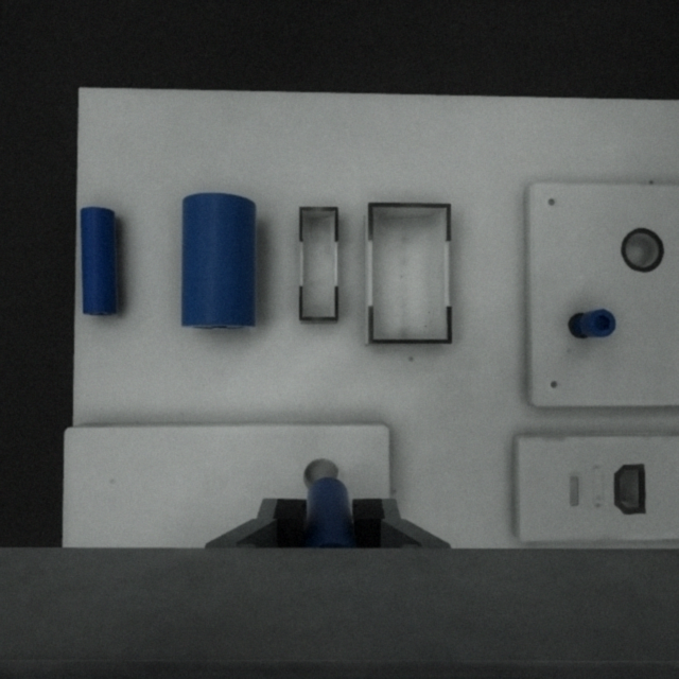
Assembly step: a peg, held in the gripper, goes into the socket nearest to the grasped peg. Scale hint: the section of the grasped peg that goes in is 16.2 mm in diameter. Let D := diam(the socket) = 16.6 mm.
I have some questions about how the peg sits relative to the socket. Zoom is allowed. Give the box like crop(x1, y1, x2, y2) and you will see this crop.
crop(250, 410, 390, 550)
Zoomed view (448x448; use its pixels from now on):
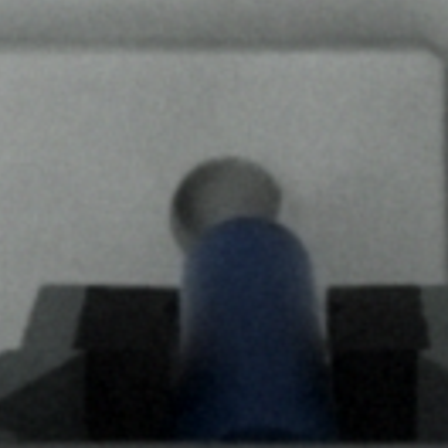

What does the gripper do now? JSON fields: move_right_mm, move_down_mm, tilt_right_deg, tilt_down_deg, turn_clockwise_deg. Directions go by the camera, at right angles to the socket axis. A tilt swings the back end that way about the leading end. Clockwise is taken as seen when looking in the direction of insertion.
{"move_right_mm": -2.0, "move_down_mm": 2.1, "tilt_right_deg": 0, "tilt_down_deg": -9, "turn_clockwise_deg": 0}

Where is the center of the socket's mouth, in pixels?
(228, 215)

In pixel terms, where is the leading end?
(247, 279)

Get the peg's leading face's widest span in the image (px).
134 px

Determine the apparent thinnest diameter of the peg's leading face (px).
126 px

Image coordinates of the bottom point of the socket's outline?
(228, 274)

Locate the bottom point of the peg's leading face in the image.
(247, 342)

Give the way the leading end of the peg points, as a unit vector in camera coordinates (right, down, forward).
[-0.04, -0.12, 0.99]

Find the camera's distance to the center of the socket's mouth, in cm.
24.6 cm

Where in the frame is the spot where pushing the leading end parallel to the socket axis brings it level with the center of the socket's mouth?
(242, 201)

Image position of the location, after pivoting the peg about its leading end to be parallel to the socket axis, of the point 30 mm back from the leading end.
(253, 360)

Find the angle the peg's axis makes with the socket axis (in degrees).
8.8 deg
